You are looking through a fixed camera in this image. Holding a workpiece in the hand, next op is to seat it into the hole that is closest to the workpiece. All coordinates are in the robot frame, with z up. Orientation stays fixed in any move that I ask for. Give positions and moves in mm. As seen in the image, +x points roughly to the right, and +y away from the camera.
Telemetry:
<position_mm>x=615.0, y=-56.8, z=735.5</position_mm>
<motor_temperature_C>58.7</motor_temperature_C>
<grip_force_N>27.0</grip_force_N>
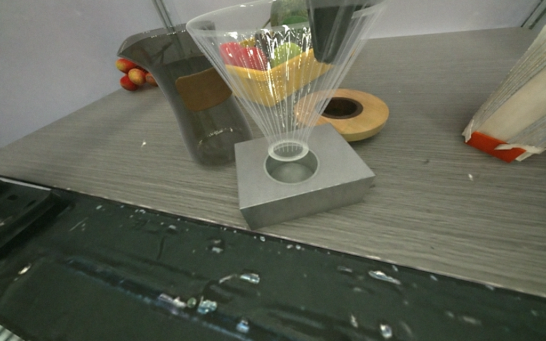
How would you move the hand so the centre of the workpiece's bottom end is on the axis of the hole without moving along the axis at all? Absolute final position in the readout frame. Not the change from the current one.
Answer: x=617.3, y=-59.5, z=735.5
